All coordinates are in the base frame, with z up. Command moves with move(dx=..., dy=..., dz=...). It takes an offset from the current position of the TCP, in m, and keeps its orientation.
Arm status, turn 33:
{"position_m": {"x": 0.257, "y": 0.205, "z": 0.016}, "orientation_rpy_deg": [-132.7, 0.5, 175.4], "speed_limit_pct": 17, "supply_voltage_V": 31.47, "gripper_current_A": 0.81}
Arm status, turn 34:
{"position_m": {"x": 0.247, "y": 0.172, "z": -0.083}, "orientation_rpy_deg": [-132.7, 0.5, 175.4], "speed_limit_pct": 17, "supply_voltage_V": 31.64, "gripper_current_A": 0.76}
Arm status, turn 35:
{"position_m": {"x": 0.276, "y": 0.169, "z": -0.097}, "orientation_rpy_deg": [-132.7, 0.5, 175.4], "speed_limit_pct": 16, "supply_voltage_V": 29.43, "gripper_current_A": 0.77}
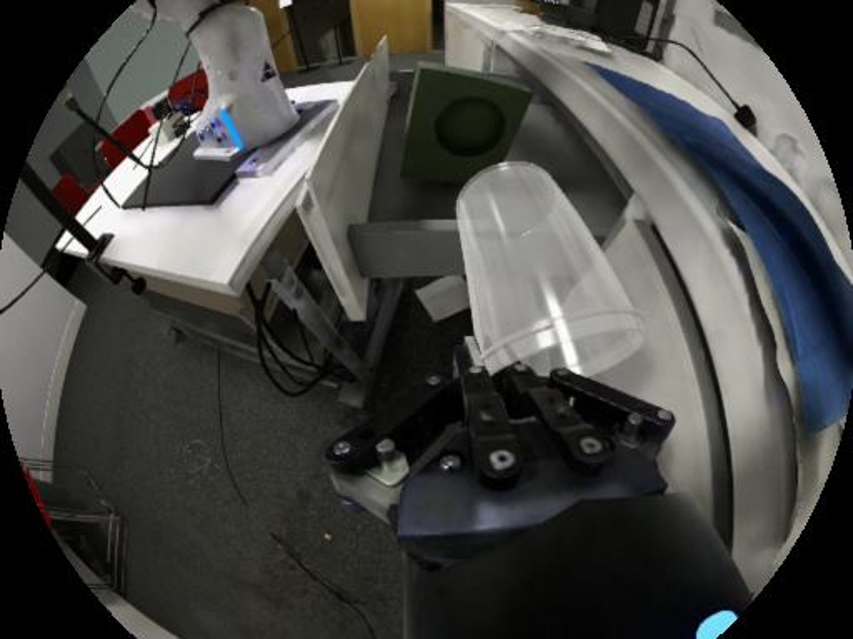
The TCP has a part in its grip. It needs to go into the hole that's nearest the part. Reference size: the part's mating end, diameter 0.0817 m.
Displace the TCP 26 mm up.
move(dx=0.000, dy=0.000, dz=0.026)
